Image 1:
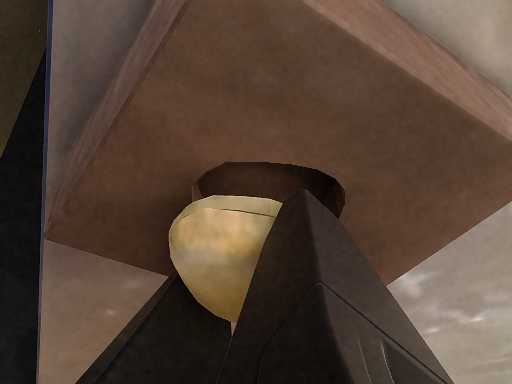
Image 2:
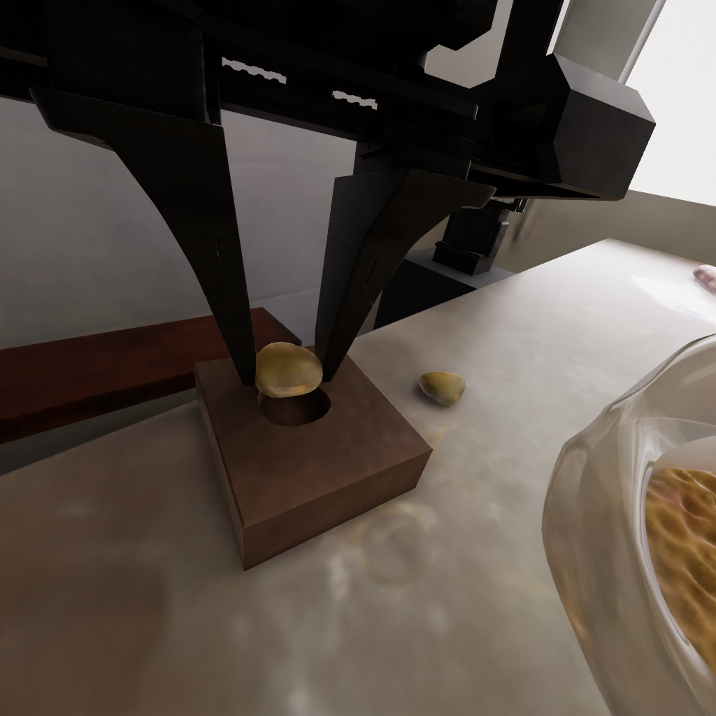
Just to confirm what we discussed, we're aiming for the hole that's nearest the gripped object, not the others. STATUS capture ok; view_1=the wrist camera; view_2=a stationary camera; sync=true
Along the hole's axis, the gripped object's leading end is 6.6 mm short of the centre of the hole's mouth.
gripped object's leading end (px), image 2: [283, 380]
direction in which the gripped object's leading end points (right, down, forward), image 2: [-0.13, 0.90, 0.42]
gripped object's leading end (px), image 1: [247, 240]

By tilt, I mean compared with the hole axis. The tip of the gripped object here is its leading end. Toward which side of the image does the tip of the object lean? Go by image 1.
Right

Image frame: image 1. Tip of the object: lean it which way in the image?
Left

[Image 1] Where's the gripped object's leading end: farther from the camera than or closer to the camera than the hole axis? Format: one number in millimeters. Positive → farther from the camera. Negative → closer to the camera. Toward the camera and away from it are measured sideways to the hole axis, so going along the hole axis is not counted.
0.4
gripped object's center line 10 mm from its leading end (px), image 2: [284, 356]
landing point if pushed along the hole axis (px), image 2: [282, 394]
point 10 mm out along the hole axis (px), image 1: [270, 252]
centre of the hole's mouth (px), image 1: [265, 209]
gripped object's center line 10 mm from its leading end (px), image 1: [244, 283]
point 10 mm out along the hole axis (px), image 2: [294, 376]

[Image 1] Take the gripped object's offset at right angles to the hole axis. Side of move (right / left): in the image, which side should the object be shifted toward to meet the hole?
Right

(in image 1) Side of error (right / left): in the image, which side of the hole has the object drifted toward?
Left
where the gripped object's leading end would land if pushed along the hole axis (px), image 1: [245, 212]

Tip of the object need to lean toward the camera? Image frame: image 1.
Yes
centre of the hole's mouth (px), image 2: [292, 397]

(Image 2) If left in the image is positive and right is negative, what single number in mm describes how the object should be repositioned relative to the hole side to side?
-3.5 mm

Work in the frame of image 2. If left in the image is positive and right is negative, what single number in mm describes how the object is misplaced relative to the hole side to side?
+3.5 mm
